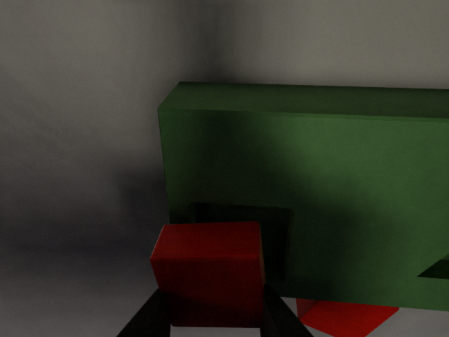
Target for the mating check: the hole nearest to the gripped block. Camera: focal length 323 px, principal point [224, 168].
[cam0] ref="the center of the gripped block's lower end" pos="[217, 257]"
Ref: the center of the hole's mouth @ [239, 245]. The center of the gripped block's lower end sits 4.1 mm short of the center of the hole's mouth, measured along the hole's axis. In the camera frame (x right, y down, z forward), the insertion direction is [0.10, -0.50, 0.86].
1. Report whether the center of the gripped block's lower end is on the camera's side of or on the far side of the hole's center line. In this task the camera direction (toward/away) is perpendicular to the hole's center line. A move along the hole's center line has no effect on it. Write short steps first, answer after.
Leading end at [217, 257], hole at [239, 245]
Gap along the axis ≈ 4.1 mm
Pushed straight in, it lands at [218, 249]
Its miss has a component of 7.2 px away from the camera
Scale that way ≈ 2.12 px/mm
Offset = 7.2 / 2.12 = 3.4 mm
Answer: Far side

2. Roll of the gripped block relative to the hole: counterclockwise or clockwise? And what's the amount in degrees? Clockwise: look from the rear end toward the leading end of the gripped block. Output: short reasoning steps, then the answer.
Across its leading end, its midline runs from [172, 258] to [263, 256]
Matched to the hole, that would run from [171, 254] to [263, 261]
So it's rolled about 8° counterclockwise
Answer: 8 degrees counterclockwise
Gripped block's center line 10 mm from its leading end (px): [213, 281]
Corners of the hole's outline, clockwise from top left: [188, 201], [295, 208], [285, 283], [193, 275]
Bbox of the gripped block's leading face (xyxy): [162, 219, 266, 289]
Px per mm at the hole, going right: 2.9
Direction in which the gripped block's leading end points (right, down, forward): [0.10, -0.50, 0.86]
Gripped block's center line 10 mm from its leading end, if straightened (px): [213, 281]
